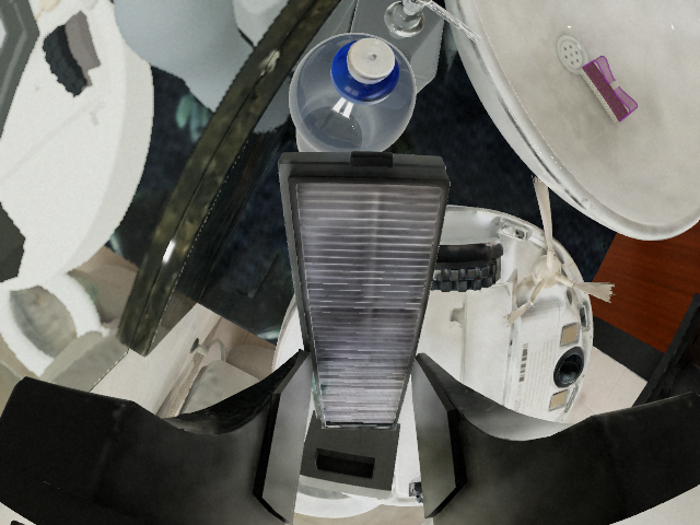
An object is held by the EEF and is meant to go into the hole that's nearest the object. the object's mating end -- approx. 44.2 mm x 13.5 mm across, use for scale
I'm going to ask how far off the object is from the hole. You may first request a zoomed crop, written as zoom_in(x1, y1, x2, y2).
zoom_in(150, 95, 580, 525)
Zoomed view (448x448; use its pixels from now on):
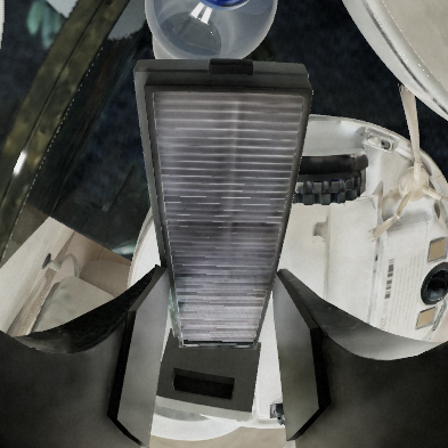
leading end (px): (214, 339)
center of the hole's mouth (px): (201, 383)
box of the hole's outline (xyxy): [171, 368, 234, 399]
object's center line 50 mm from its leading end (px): (215, 291)
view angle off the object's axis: 24°

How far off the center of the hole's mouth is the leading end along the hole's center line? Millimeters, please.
Hard to tell at this size: probably 92 to 123 mm. A closer look would help.
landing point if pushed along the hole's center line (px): (214, 387)
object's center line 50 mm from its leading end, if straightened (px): (214, 293)

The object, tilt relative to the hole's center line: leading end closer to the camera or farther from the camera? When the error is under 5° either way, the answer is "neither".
neither

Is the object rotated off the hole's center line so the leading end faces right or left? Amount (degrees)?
left, 1°

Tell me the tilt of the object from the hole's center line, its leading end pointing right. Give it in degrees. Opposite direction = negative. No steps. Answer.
-1

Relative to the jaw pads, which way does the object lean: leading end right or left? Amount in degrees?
0°

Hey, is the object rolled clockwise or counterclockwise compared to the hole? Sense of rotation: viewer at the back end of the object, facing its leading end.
counterclockwise

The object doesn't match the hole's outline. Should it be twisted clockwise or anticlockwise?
clockwise

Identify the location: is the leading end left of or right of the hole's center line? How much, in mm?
right, 9.3 mm

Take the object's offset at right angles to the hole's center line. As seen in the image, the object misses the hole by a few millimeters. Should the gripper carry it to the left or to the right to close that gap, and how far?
To the left, 9.3 mm

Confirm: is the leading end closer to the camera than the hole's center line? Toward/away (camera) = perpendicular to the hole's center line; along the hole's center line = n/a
yes

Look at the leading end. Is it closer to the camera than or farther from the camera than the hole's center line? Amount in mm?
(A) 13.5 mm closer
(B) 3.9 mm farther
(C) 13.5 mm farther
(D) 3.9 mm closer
D
